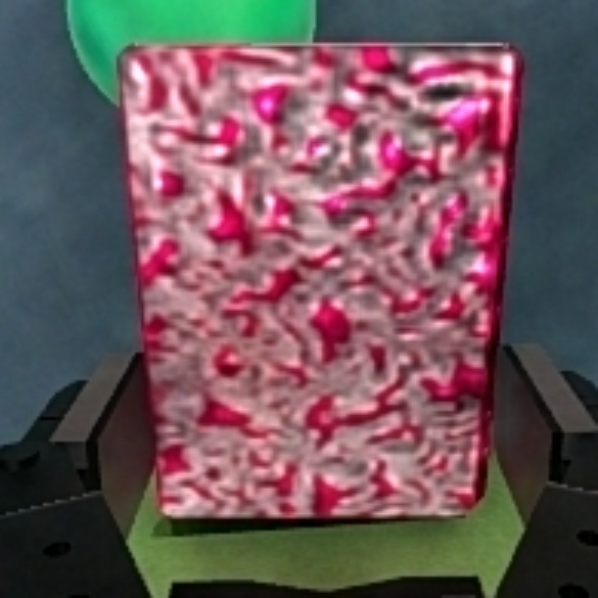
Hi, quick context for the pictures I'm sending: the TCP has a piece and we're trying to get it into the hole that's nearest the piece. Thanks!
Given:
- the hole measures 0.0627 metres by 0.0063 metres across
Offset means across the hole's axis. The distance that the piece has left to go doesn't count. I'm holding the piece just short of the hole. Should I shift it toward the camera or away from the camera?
I should shift it away from the camera.
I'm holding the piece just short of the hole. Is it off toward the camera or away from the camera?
It's off toward the camera.
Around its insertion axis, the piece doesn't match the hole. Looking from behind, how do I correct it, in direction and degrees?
Counter-clockwise by 3°
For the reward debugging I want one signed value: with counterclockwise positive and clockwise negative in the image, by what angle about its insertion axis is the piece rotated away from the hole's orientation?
-3°
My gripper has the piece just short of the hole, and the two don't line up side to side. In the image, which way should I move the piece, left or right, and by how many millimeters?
Left, 1.8 mm
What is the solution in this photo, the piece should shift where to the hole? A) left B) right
A
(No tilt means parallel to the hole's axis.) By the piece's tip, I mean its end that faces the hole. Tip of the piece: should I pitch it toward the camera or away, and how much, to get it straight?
Away, 4°
